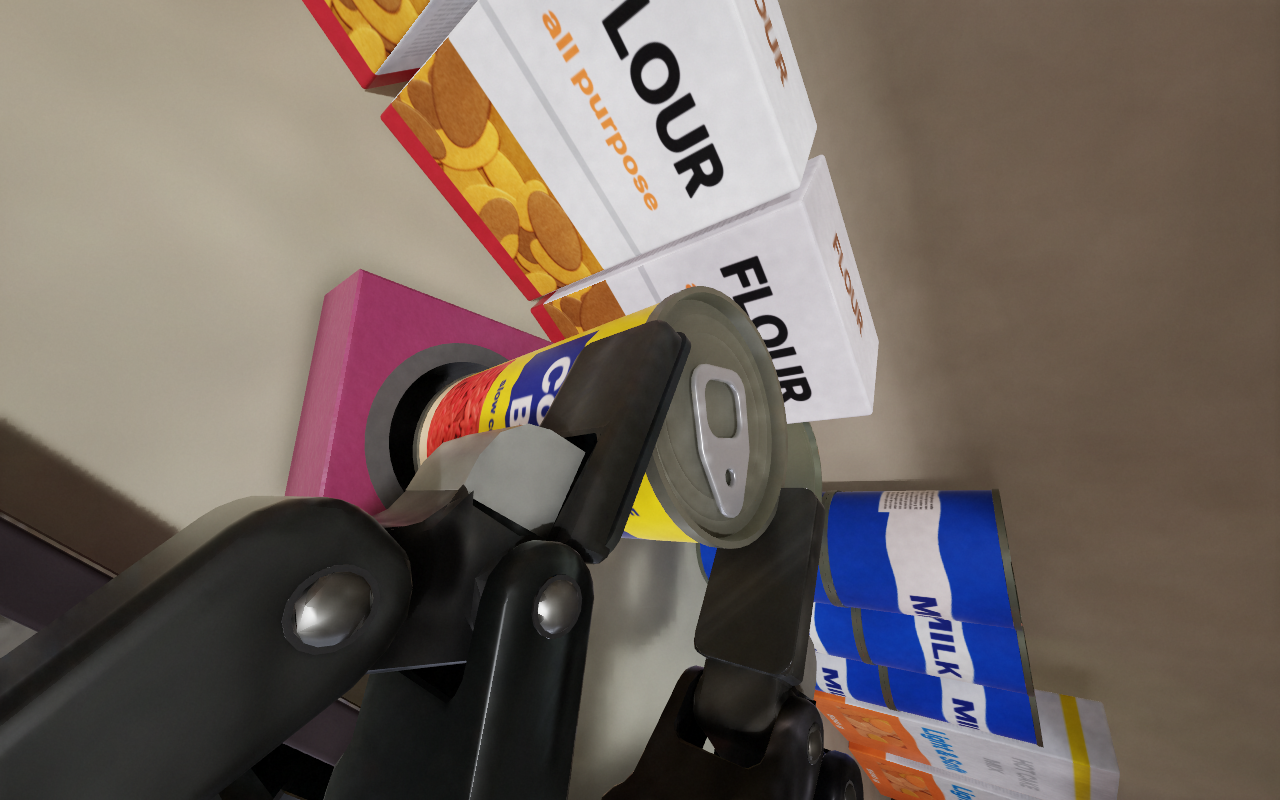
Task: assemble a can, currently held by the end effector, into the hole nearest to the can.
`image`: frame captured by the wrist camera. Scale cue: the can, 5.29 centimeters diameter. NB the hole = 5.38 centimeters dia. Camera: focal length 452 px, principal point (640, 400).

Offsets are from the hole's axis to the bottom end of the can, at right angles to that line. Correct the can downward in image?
No
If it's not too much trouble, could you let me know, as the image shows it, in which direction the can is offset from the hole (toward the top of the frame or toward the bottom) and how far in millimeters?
Toward the bottom of the frame, 3.7 mm
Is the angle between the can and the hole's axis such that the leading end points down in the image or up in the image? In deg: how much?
Down, 1°
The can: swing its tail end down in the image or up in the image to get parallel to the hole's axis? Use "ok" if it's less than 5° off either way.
ok
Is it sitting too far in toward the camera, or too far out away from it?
Too far out away from it
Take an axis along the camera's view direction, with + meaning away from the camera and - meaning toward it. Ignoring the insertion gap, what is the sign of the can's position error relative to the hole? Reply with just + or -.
+
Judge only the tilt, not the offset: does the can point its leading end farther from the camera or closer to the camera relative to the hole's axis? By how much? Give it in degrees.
Farther, 4°
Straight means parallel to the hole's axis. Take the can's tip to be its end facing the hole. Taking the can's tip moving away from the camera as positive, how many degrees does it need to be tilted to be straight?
-4°
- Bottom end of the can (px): (494, 449)
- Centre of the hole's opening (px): (473, 441)
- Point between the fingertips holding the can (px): (718, 419)
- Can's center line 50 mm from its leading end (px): (592, 434)
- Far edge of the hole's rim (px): (536, 433)
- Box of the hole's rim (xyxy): [389, 361, 537, 524]
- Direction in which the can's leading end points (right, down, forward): [-0.74, 0.15, 0.66]
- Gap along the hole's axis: 3.6 mm
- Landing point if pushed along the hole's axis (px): (488, 450)
